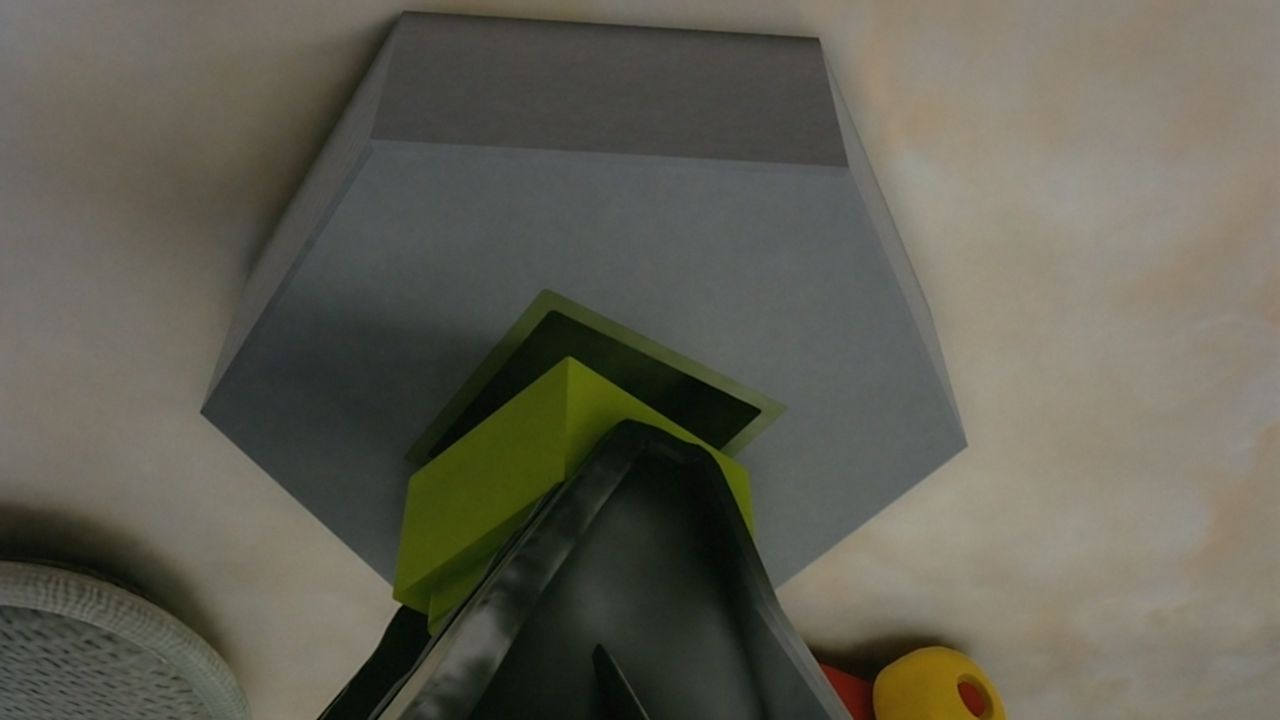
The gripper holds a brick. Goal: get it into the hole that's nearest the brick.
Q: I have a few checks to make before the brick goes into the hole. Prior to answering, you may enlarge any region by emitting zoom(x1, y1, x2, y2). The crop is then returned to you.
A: zoom(270, 70, 900, 700)
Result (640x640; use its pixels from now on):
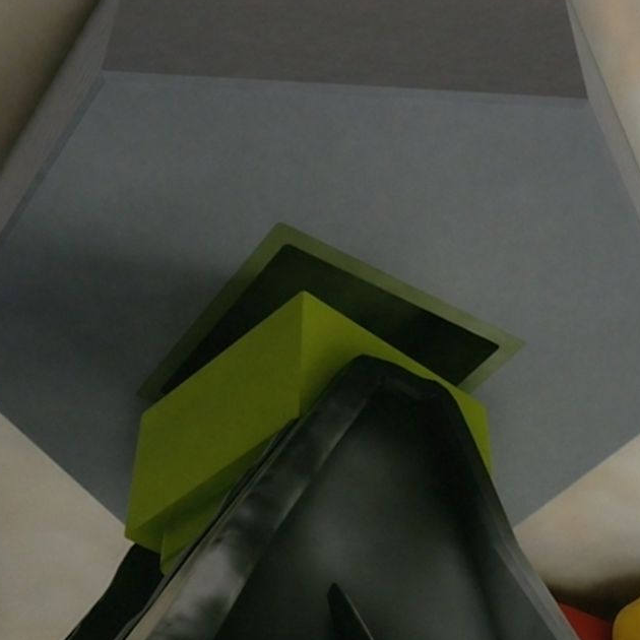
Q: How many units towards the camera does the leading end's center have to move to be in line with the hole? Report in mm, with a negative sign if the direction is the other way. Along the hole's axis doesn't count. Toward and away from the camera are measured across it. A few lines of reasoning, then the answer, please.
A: Leading end at (313, 409), hole at (327, 369)
Gap along the axis ≈ 4.5 mm
Pushed straight in, it lands at (314, 383)
Its miss has a component of 14.0 px away from the camera
Scale that way ≈ 5.0 px/mm
Offset = 14.0 / 5.0 = 2.8 mm
So: 2.8
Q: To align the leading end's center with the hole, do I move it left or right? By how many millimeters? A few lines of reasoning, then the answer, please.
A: Leading end at (313, 409), hole at (327, 369)
Gap along the axis ≈ 4.5 mm
Pushed straight in, it lands at (314, 383)
Its miss has a component of 12.2 px left
Scale that way ≈ 7.6 px/mm
Offset = 12.2 / 7.6 = 1.6 mm
So: Right, 1.6 mm
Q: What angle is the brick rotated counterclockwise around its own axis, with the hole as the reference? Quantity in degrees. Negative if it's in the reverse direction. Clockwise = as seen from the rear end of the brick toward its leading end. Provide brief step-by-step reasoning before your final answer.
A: Across its leading end, its midline runs from (217, 353) to (400, 458)
Matched to the hole, that would run from (205, 365) to (412, 449)
So it's rolled about 10° clockwise
So: -10
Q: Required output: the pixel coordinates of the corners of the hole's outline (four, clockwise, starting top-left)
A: (285, 242), (501, 346), (360, 472), (158, 391)
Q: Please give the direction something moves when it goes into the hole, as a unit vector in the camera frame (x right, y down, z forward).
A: [-0.01, -0.71, 0.71]
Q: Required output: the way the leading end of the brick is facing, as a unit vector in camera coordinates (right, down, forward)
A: [-0.02, -0.72, 0.70]
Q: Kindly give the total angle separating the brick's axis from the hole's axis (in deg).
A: 1°
